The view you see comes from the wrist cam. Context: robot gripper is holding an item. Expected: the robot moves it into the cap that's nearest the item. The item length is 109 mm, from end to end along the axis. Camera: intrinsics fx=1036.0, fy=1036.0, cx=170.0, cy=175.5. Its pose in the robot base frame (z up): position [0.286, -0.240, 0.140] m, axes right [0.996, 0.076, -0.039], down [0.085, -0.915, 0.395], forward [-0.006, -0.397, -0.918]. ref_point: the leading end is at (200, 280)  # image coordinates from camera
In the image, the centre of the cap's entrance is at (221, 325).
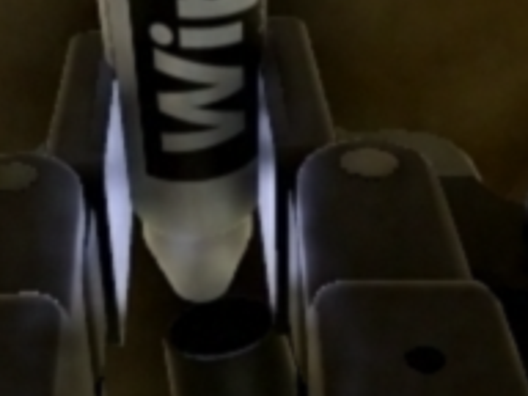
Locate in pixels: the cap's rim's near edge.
(227, 354)
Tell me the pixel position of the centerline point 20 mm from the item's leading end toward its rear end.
(193, 172)
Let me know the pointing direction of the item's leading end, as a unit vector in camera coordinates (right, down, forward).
[0.06, 0.75, 0.65]
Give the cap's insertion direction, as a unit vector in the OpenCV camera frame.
[0.21, 0.90, 0.38]
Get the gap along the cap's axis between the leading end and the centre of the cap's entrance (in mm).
5
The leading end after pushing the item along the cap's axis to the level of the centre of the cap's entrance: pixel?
(207, 310)
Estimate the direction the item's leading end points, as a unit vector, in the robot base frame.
[0.12, -0.94, -0.30]
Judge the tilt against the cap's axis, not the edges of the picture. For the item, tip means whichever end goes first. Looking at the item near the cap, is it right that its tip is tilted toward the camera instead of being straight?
No
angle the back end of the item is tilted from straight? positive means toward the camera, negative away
+19°
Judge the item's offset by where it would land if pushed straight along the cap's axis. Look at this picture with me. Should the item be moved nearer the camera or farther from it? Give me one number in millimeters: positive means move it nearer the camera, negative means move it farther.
+5 mm
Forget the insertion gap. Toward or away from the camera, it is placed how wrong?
Too far away from the camera
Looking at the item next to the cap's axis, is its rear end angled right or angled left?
right
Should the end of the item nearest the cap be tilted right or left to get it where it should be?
right
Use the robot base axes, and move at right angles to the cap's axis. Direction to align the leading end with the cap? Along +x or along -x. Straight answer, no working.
+x
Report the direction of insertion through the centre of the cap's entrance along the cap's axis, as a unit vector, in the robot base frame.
[0.28, -0.96, 0.00]
